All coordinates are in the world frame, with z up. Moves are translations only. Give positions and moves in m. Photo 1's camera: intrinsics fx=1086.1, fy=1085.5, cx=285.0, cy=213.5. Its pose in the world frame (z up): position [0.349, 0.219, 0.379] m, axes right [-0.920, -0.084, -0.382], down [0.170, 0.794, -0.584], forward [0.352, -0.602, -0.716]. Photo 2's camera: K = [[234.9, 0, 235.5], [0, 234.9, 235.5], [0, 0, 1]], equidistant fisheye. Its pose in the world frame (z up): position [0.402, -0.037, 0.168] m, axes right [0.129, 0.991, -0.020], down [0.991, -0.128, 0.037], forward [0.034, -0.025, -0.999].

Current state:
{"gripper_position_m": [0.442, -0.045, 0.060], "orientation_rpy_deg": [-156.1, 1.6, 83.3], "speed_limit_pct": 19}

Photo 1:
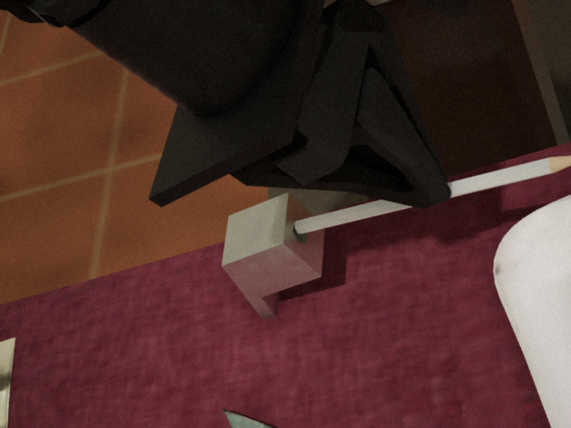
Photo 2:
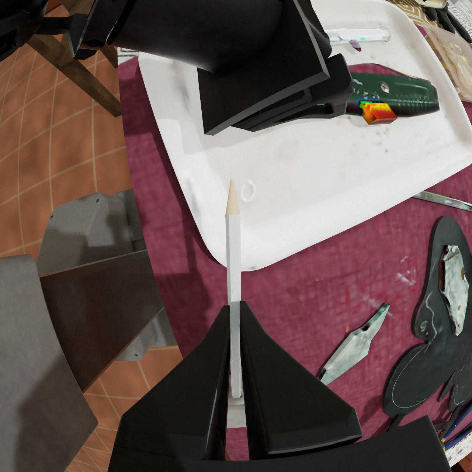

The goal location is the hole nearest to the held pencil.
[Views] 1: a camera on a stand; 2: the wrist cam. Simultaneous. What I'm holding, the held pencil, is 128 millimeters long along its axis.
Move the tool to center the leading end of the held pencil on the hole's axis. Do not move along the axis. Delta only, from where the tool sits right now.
[-0.001, 0.000, -0.003]
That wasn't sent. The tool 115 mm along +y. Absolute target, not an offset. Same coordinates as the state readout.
[0.442, 0.070, 0.060]
